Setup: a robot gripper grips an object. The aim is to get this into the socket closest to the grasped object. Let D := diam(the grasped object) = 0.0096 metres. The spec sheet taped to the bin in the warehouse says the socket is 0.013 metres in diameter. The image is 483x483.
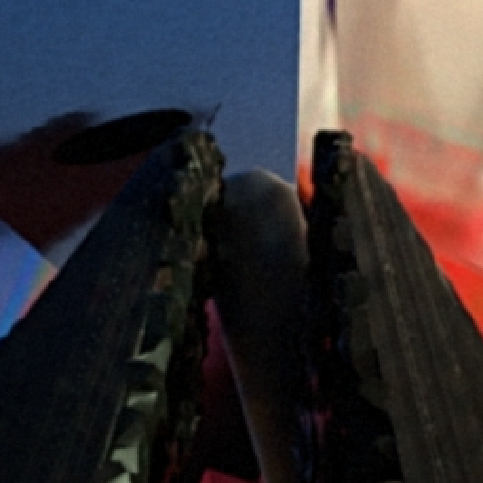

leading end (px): (234, 176)
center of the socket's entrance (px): (122, 138)
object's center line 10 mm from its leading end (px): (267, 289)
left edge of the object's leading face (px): (191, 189)
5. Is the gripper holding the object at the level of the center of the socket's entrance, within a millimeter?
no
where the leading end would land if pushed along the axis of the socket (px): (213, 107)
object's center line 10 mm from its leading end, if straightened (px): (268, 289)
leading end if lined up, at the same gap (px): (140, 207)
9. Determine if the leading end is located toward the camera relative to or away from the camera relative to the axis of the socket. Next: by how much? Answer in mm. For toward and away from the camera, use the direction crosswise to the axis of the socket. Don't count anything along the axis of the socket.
0.7 mm toward
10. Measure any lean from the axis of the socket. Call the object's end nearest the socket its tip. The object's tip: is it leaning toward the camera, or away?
toward
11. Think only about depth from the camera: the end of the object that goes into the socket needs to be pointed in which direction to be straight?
Away from the camera
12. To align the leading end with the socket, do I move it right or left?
left
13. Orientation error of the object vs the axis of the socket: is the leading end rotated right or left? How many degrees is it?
0°
